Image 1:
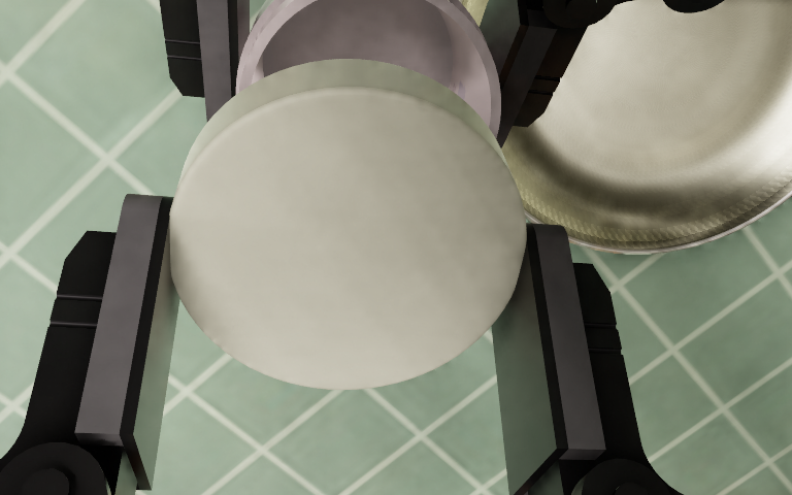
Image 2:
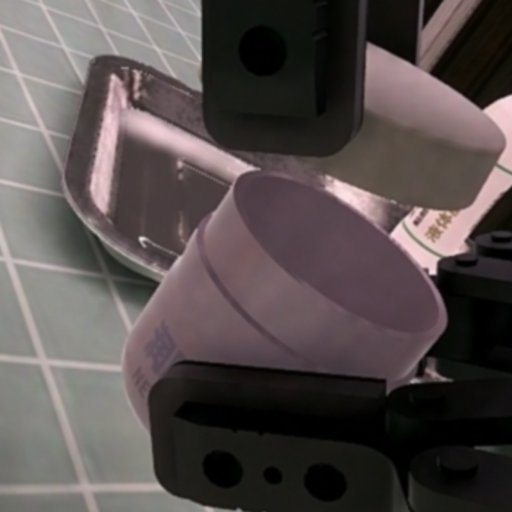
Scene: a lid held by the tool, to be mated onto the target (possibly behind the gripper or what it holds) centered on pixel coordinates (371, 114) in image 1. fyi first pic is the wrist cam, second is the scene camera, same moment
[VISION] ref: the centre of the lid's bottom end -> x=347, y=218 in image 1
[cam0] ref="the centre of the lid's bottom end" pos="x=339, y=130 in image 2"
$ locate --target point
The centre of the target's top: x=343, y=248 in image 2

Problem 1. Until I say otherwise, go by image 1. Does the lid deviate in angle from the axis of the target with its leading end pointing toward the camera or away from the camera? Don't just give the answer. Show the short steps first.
Leading end at x=347, y=218
10 mm back along its center line: x=349, y=253
If it were straight, that would be at x=350, y=244
The difference has a component of 8.3 px away from the camera
At about 6.11 px/mm, that's 8.3 / 6.11 = 1.4 mm
Its tail end leans asin(1.4 / 10) = 8° that way, so its leading end points toward the camera
Answer: Toward
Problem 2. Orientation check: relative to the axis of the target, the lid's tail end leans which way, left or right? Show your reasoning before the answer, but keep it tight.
Leading end at x=347, y=218
10 mm back along its center line: x=349, y=253
If it were straight, that would be at x=350, y=244
The difference has a component of 2.6 px left
At about 6.76 px/mm, that's 2.6 / 6.76 = 0.4 mm
Its tail end leans asin(0.4 / 10) = 2° that way, so its leading end points right
Answer: Left
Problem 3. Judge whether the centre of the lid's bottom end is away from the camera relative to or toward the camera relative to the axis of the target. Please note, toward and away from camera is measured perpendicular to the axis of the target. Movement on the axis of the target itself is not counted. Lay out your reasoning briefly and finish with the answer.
Image 1: leading end at x=347, y=218, target at x=371, y=114
Image 2: leading end at x=339, y=130, target at x=343, y=248
Let g be the gap along the axis, d the offset away from image 1's camera, and s the offset to the right in image 1
s ≈ -6.8 mm
In image 1 it looks 14.8 mm out along the axis: 0.28 g + 0.96 d + 0.09 s = 14.8
In image 2 it looks 16.3 mm out along the axis: 0.93 g - 0.1 d - 0.35 s = 16.3
Solving: g = 16.2 mm, d = 11.3 mm
Answer: Away
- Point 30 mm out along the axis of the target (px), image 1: x=386, y=174
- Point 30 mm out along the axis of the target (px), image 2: x=444, y=111
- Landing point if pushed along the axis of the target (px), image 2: x=290, y=201
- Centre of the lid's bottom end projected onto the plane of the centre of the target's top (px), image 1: x=343, y=183
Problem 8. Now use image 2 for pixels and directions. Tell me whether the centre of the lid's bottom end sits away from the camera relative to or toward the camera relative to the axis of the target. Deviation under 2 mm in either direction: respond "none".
Away
